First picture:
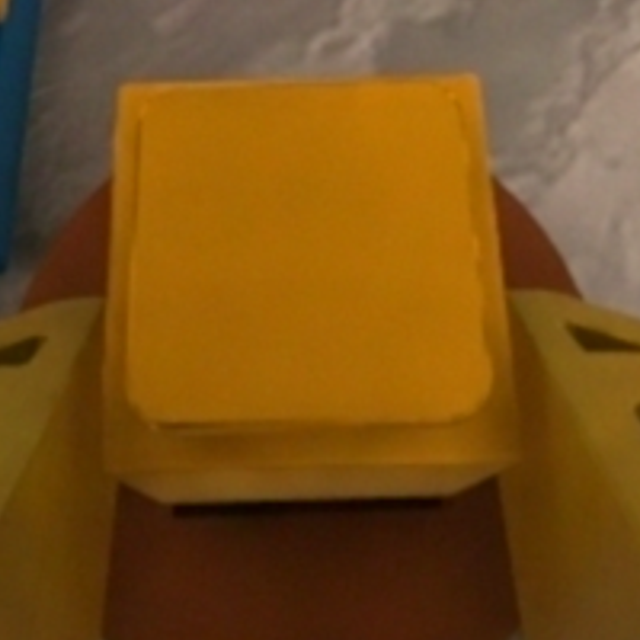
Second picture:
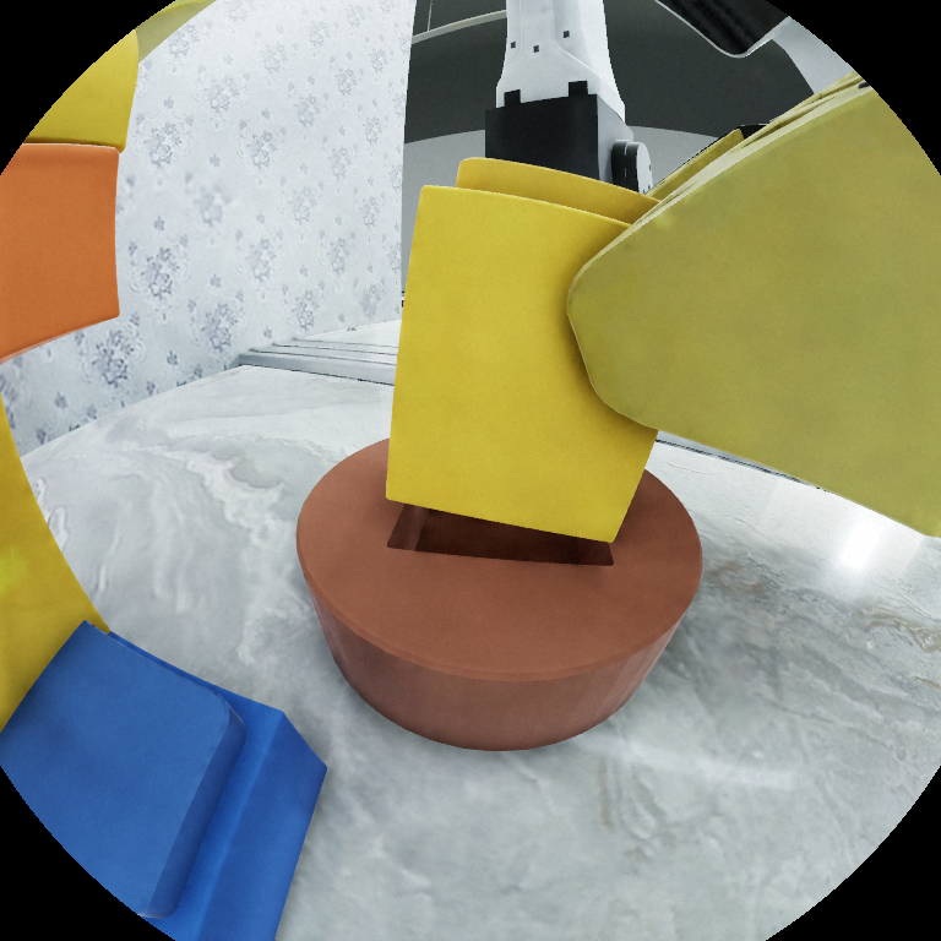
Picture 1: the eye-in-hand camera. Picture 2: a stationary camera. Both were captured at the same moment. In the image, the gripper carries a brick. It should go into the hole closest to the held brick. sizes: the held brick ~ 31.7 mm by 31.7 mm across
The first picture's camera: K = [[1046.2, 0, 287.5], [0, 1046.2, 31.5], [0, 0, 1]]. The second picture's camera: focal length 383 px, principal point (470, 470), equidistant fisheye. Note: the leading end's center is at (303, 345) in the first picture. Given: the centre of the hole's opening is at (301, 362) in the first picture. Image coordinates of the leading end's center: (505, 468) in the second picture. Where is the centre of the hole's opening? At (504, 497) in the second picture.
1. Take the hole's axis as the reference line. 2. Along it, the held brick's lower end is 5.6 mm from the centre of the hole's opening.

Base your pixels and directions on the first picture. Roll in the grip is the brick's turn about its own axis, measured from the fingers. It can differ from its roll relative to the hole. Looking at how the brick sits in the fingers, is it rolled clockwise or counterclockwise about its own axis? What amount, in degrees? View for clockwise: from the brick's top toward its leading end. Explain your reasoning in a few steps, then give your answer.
Across its leading end, its midline runs from (163, 349) to (442, 342)
Square in the fingers, that would run from (163, 348) to (442, 343)
So it's rolled about 1° counterclockwise
Answer: counterclockwise, 1 degree

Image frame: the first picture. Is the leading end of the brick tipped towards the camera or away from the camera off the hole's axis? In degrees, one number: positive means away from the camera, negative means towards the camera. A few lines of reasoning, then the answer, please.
If it were straight, the brick would be seen about 18° from end-on
It's seen about 10° from end-on
Its top leans 18 - 10 = 8° towards the camera, so its leading end points away from the camera
Answer: +8

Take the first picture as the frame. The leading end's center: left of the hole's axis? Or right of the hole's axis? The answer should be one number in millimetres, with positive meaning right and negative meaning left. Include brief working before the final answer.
Leading end at (303, 345), hole at (301, 362)
Gap along the axis ≈ 5.6 mm
Pushed straight in, it lands at (303, 360)
Its miss has a component of 1.5 px right
Scale that way ≈ 8.49 px/mm
Offset = 1.5 / 8.49 = 0.2 mm
Answer: +0.2

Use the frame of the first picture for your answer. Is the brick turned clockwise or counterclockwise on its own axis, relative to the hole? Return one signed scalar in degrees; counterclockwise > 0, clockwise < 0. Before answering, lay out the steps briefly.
Across its leading end, its midline runs from (163, 349) to (442, 342)
Matched to the hole, that would run from (163, 350) to (442, 341)
So it's rolled about 0°
Answer: 0
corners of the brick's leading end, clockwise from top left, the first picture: (167, 214), (430, 207), (456, 494), (159, 502)
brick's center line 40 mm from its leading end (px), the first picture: (304, 251)
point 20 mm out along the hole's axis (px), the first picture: (300, 302)
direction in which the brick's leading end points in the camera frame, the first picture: [0.01, 0.46, 0.89]
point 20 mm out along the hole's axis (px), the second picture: (513, 383)
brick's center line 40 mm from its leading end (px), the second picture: (559, 219)
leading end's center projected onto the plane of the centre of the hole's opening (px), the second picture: (503, 496)
